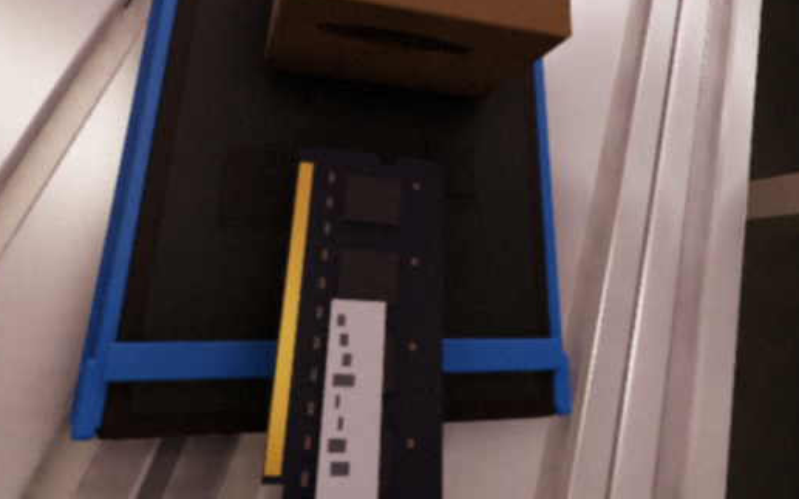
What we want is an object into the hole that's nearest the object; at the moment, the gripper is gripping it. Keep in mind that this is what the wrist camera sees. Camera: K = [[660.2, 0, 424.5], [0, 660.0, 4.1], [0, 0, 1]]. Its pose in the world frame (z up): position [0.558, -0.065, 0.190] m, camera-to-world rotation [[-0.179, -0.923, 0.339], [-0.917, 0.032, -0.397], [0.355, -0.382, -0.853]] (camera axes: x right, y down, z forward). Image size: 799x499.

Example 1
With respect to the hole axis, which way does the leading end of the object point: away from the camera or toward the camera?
away

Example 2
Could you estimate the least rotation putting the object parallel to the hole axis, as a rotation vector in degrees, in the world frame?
[-2, -6, 0]

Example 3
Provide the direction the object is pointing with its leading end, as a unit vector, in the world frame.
[0.96, -0.25, -0.11]

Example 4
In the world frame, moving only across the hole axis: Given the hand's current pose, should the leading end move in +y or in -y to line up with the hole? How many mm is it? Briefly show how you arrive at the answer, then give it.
Move right ≈ 3.0 mm, along [-0.24, -0.93, 0.28]
Move away from the camera ≈ -2.3 mm, along [-0.07, -0.27, -0.96]
y: 3.0 × -0.93 + -2.3 × -0.27 = -2.2 mm
Answer: -y, 2.2 mm

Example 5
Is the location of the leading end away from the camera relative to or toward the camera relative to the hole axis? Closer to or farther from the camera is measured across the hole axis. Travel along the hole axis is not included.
away

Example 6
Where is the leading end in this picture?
x=373, y=154

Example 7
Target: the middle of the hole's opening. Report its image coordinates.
x=396, y=39

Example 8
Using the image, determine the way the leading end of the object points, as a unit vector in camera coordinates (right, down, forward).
[0.02, -0.85, 0.52]

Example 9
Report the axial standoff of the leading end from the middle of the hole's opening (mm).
25.2 mm

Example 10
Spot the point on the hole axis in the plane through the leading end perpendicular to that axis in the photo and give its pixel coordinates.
x=387, y=153

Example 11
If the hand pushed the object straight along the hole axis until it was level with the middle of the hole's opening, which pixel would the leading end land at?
x=382, y=41

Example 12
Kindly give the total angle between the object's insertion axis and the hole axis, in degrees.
6°
